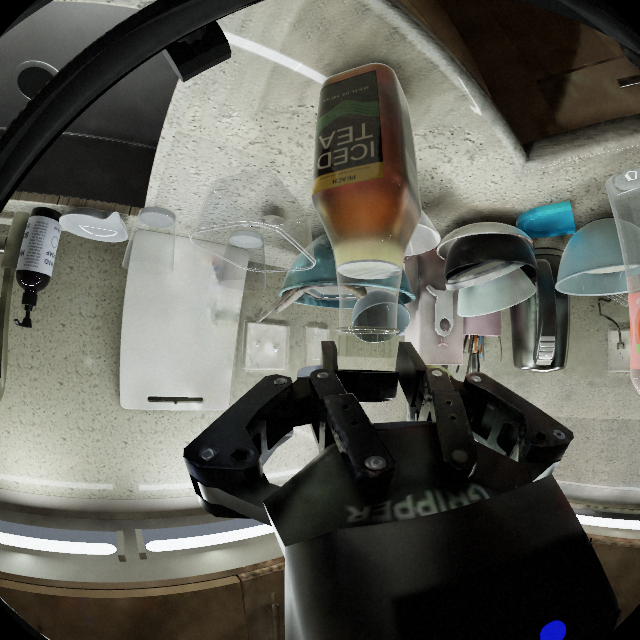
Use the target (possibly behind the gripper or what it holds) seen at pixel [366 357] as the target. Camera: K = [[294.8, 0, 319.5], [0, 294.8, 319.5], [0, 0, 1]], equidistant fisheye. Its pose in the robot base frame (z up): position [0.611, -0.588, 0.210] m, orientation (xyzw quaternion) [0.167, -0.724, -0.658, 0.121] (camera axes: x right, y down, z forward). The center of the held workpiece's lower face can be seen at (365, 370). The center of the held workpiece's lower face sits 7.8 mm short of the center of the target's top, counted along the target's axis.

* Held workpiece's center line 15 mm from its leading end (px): (363, 396)
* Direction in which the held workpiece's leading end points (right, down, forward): [0.05, -0.99, 0.13]
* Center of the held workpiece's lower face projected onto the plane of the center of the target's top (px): (365, 357)
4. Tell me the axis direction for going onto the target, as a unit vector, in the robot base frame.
[0.00, 0.00, -1.00]
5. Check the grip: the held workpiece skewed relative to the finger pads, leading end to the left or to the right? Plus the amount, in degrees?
Right, 1.2°
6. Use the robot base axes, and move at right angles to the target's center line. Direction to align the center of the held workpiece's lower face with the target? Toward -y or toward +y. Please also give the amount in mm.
+y, 1.8 mm
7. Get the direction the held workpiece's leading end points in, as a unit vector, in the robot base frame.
[-0.01, 0.02, -1.00]
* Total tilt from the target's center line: 1.6°
